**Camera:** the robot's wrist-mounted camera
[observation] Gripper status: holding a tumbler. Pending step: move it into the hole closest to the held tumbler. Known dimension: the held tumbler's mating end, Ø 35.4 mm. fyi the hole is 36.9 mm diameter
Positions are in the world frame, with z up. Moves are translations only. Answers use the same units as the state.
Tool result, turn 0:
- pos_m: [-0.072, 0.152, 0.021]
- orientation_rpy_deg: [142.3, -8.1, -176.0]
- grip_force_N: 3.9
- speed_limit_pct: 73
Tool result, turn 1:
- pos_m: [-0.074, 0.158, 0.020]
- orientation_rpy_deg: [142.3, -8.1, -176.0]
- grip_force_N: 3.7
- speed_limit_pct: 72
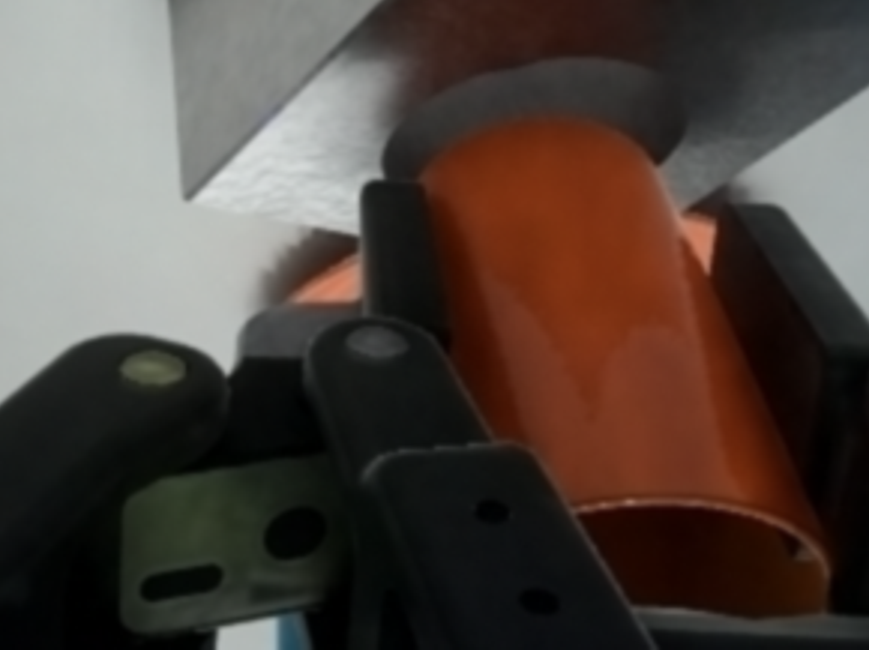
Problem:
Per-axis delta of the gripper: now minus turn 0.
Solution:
[-0.002, 0.006, -0.001]
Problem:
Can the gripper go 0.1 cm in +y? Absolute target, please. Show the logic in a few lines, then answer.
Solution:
Now at [-0.074, 0.158, 0.020]
Move by [0.000, 0.001, 0.000]
x: -0.074 + 0.000 = -0.074
y: 0.158 + 0.001 = 0.159
z: 0.020 + 0.000 = 0.020
Answer: [-0.074, 0.159, 0.020]
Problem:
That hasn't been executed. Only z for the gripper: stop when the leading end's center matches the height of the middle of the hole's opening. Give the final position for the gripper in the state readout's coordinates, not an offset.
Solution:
[-0.074, 0.158, 0.013]
